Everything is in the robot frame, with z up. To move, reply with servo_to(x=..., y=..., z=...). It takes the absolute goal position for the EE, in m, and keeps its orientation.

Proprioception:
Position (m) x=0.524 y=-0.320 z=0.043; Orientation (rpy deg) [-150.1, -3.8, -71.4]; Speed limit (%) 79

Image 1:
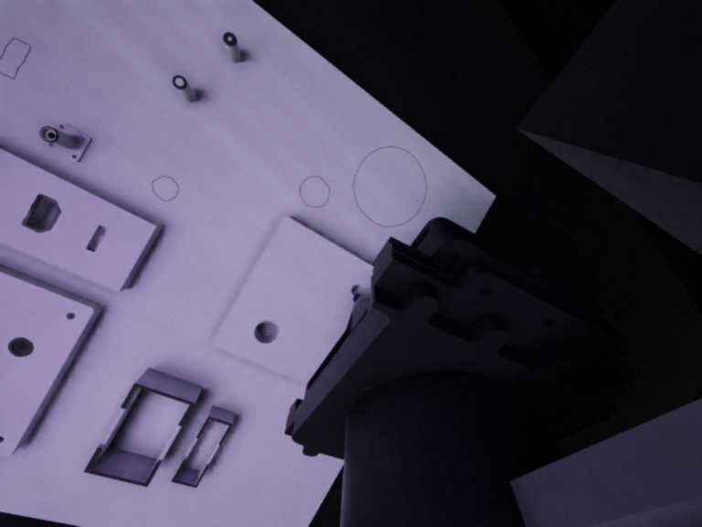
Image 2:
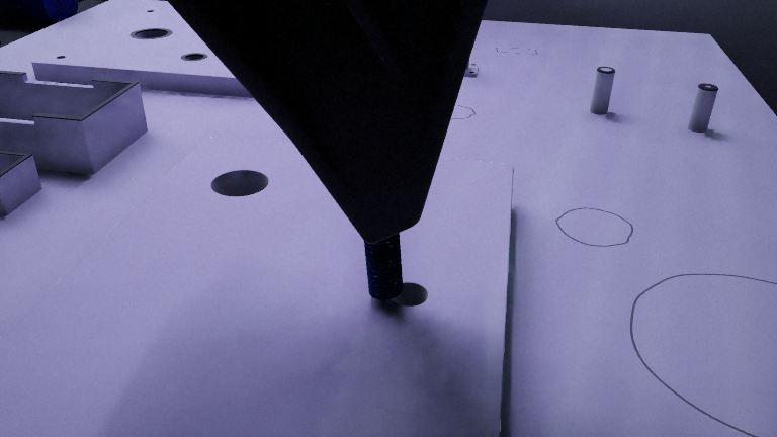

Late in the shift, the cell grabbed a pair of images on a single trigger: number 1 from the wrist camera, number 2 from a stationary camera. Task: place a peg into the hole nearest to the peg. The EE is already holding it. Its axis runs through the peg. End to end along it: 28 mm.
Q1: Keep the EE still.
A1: servo_to(x=0.524, y=-0.320, z=0.043)

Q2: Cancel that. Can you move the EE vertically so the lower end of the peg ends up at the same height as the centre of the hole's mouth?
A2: servo_to(x=0.524, y=-0.320, z=0.041)
